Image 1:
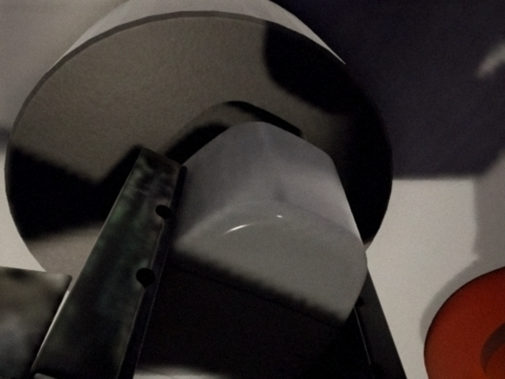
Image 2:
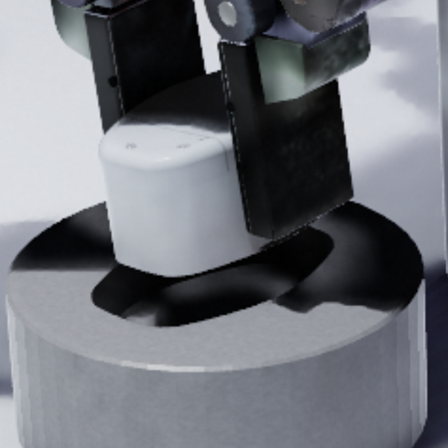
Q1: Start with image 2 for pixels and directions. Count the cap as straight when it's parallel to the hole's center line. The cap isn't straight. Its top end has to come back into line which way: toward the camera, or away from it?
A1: toward
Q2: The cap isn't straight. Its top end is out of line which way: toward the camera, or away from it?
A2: away
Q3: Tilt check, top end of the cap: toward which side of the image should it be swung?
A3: Right
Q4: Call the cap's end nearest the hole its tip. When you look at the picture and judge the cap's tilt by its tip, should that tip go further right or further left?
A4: The tip should go further left.
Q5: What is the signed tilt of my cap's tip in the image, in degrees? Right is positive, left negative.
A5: 5°
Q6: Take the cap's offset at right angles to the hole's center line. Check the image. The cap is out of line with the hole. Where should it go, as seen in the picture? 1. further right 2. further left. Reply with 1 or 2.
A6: 2
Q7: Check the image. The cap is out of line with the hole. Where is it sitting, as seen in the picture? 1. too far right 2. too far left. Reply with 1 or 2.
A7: 1
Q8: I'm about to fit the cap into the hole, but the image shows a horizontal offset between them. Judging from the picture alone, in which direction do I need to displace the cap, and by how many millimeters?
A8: Left, 3 mm.
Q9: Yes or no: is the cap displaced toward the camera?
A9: No
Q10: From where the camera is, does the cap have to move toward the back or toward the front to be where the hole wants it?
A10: front
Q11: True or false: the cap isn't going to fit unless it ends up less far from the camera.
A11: True
